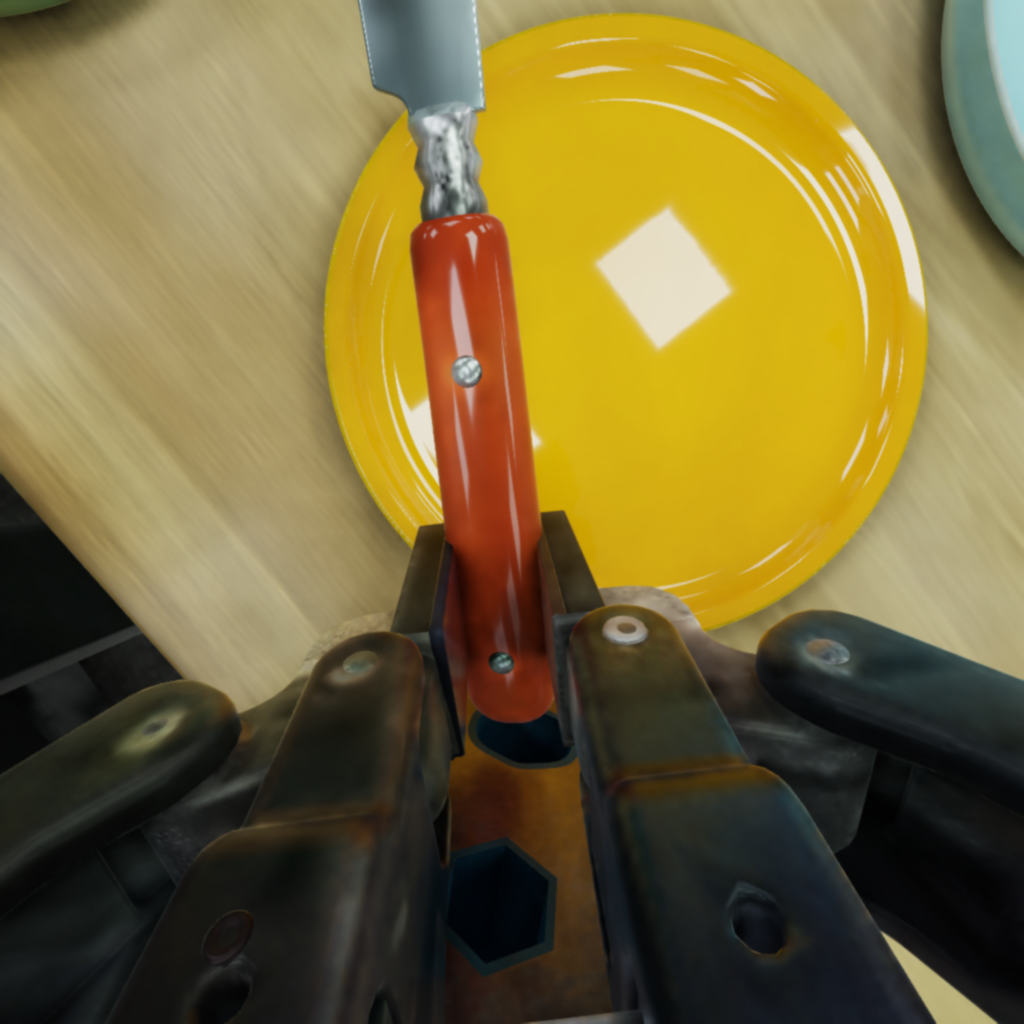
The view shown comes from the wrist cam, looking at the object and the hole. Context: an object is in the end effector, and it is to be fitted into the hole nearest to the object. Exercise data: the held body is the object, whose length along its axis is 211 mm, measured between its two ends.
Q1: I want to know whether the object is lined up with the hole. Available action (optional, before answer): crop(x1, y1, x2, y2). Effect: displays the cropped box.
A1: crop(310, 410, 780, 880)
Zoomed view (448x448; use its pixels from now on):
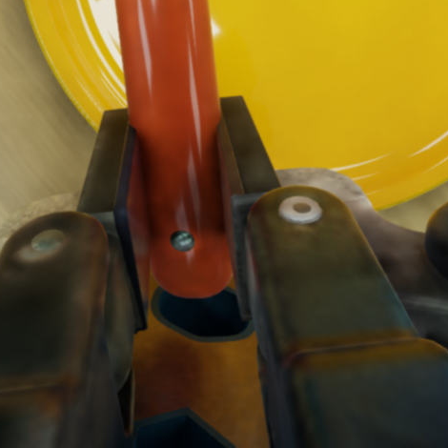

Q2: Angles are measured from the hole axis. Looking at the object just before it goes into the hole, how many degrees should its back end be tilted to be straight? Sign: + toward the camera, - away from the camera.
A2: -4°

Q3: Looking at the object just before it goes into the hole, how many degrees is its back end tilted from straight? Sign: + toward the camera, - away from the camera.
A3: +4°

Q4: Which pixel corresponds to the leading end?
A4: (196,290)

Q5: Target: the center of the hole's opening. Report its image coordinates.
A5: (204,307)

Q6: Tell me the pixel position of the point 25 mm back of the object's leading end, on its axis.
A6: (183,184)

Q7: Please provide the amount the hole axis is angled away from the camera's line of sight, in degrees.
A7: 50

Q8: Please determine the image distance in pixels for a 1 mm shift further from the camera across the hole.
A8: 3.2

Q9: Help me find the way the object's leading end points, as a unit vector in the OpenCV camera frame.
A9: [0.10, 0.94, 0.32]

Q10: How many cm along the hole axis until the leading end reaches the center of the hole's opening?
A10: 0.64 cm

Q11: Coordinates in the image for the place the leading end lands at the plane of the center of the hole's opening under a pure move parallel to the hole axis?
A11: (192,315)

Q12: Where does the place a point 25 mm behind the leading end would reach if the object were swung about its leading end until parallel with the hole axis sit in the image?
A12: (212,182)

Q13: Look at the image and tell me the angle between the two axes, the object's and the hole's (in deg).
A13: 13
